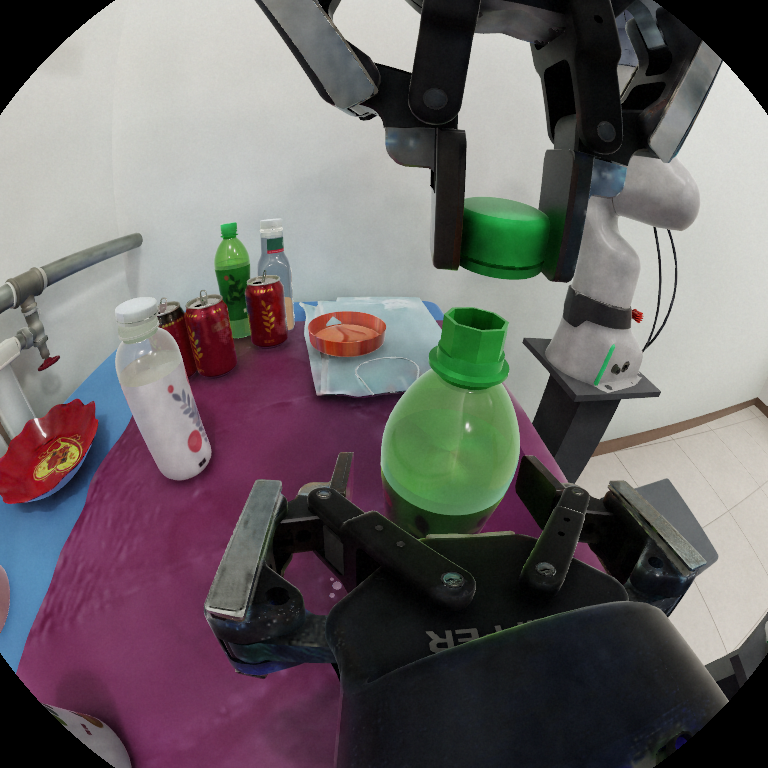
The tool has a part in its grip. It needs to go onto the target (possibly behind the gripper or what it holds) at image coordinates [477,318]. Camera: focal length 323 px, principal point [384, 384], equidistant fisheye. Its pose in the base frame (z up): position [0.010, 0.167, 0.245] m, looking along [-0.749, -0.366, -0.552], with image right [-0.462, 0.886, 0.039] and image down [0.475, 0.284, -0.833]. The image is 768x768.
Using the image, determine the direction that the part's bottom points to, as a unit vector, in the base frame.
[-0.25, -0.02, -0.97]
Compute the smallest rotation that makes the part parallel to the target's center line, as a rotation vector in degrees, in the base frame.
[1, -14, 0]
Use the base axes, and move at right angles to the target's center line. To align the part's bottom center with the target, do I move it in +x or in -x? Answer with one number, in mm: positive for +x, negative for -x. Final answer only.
-8.5
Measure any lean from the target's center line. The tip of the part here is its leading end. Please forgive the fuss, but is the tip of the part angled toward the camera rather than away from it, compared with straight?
No
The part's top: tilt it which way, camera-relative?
Away from the camera.
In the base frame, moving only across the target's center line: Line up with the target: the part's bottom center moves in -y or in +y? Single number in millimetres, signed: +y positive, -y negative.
-4.4
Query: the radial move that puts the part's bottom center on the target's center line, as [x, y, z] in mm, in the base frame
[-8.5, -4.4, 0.0]
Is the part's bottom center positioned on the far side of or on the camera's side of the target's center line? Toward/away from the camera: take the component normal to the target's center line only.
camera's side
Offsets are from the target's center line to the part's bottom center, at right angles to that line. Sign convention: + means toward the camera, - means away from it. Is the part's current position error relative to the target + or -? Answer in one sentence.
The error is +.
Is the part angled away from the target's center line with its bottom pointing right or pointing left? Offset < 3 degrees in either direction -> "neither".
neither
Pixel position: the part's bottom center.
[496, 257]
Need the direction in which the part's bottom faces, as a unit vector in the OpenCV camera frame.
[0.06, 0.68, 0.73]
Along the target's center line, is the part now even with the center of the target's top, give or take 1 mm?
no
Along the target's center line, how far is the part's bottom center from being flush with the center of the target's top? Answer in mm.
24.7 mm
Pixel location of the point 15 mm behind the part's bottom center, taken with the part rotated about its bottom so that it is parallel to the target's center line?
[502, 210]
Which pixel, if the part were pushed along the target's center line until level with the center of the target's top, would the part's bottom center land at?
[484, 328]
